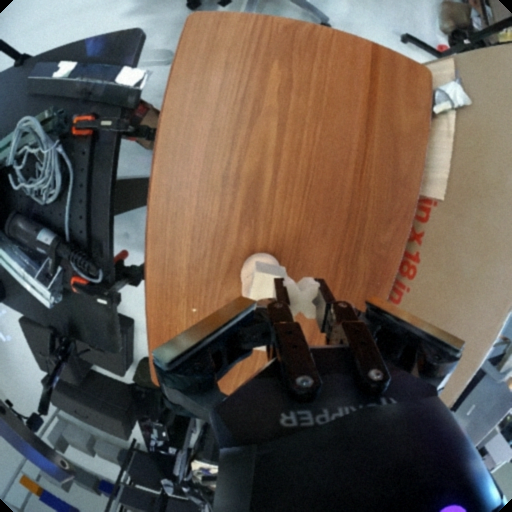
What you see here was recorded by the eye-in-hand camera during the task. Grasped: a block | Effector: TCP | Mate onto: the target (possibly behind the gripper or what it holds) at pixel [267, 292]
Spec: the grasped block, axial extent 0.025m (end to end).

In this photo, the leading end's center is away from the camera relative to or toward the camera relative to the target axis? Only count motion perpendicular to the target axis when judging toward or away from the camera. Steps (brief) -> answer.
Leading end at (295, 292), target at (267, 292)
Gap along the axis ≈ 31.2 mm
Pushed straight on, it lands at (290, 276)
Its miss has a component of 12.1 px toward the camera
Scale that way ≈ 1.04 px/mm
Offset = 12.1 / 1.04 = 11.6 mm
Answer: Toward
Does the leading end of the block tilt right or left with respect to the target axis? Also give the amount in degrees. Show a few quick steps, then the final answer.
Leading end at (295, 292)
20 mm back along its center line: (299, 299)
If it were straight, that would be at (299, 305)
The difference has a component of 1.5 px right
At about 1.49 px/mm, that's 1.5 / 1.49 = 1.0 mm
Its rear end leans asin(1.0 / 20) = 3° that way, so its leading end points left
Answer: Left, 3 deg
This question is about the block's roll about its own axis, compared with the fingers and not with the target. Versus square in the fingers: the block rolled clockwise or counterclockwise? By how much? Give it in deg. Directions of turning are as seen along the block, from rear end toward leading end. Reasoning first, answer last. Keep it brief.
Across its leading end, its midline runs from (279, 292) to (311, 292)
Square in the fingers, that would run from (279, 292) to (311, 292)
So it's rolled about 0°
Answer: 0 deg
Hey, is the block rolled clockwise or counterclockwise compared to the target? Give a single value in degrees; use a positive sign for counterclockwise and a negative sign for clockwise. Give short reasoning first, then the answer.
Across its leading end, its midline runs from (279, 292) to (311, 292)
Matched to the target, that would run from (279, 289) to (310, 295)
So it's rolled about 11° counterclockwise
Answer: 11
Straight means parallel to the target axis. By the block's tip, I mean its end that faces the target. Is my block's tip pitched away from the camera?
Yes.
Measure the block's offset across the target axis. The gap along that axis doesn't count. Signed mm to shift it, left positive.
22.3 mm
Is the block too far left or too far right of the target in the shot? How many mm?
Right, 22.3 mm
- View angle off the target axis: 27 deg
